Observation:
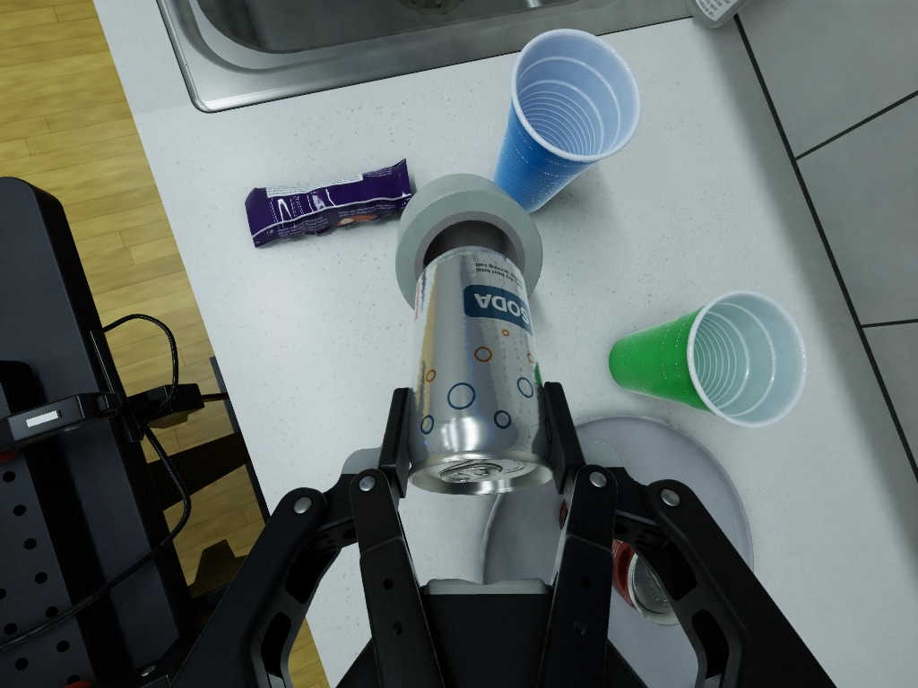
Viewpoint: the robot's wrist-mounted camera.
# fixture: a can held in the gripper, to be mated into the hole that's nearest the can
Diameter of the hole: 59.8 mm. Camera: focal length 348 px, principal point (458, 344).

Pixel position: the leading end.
(469, 278)
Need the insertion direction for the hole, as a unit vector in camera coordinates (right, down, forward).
[-0.12, -0.57, 0.81]
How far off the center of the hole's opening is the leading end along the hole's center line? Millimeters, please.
30 mm
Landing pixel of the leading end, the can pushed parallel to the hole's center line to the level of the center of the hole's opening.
(462, 258)
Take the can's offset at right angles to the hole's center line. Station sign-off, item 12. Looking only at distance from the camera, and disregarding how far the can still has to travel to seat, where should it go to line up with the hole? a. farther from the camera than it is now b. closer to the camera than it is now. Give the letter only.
a
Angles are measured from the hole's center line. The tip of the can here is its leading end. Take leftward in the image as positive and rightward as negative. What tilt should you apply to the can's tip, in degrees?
11°
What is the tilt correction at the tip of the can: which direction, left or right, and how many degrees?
Left, 11°
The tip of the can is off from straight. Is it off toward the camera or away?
toward
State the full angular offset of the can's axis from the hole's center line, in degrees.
21°
